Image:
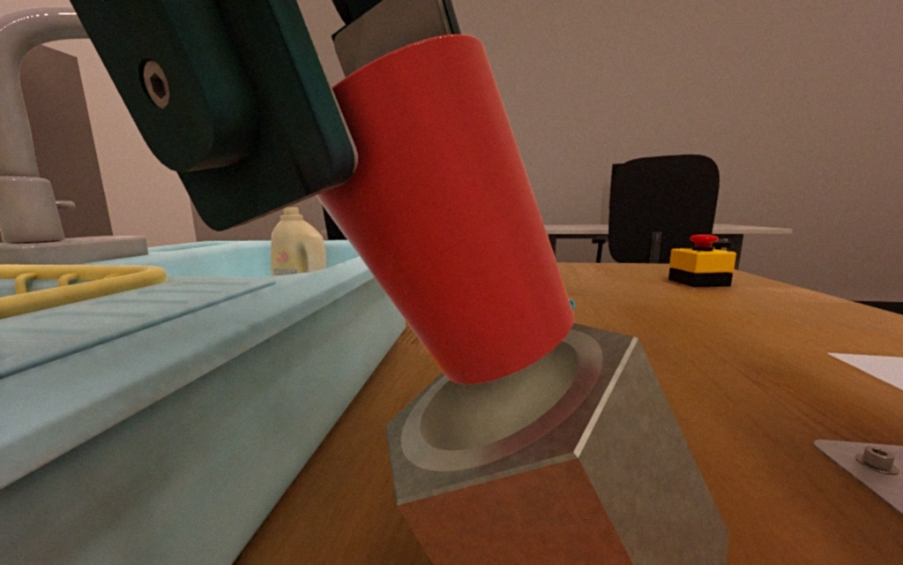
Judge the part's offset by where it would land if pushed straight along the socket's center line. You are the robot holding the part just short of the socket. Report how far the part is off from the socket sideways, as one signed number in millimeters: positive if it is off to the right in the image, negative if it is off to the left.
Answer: +6.9 mm

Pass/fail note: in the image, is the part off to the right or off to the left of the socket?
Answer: Off to the right

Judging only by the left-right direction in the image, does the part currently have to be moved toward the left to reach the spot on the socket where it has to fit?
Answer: Yes

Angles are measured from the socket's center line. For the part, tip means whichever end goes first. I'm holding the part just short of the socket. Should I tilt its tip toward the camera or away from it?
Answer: Toward the camera.

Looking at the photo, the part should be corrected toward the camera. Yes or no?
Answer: Yes
